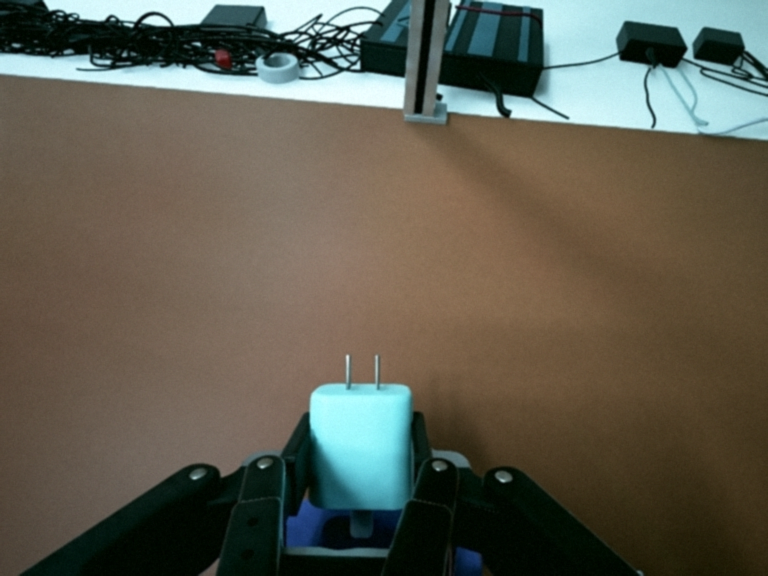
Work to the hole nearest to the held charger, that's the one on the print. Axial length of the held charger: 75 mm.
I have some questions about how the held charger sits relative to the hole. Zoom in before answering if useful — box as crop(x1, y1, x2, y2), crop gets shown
crop(180, 196, 560, 576)
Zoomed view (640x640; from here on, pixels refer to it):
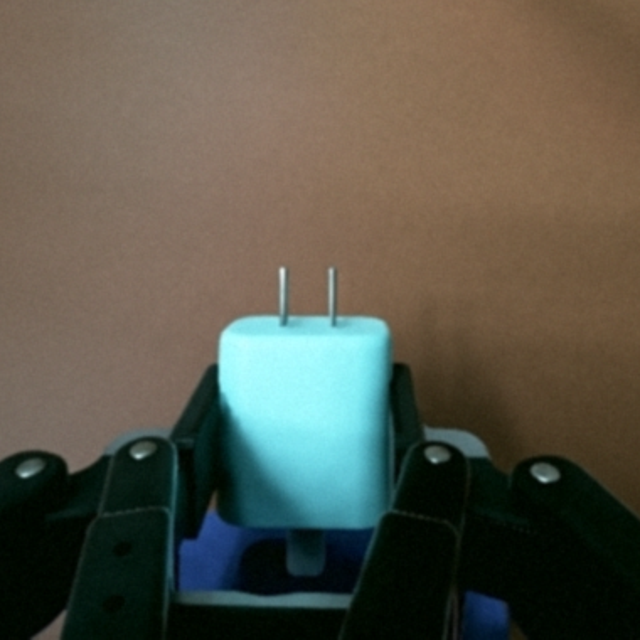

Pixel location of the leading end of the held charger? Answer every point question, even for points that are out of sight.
[305, 572]

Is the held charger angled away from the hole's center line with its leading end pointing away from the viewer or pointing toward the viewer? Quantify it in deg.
2° toward

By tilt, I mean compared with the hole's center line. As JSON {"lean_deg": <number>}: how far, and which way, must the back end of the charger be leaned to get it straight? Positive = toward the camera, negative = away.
{"lean_deg": 2}

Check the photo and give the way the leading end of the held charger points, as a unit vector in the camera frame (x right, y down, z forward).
[-0.01, 0.99, -0.11]

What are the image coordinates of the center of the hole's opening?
[326, 580]

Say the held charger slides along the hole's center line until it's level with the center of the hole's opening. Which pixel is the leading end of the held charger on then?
[305, 574]

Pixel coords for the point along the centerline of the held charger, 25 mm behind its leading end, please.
[306, 466]

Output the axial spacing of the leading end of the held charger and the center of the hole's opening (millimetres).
0.5

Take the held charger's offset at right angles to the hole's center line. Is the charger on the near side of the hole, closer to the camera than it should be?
No

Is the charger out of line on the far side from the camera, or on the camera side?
On the far side from the camera, 1.5 mm.

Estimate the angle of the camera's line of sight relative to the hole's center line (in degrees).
58

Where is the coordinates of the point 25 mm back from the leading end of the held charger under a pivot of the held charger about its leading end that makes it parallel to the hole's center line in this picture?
[314, 468]
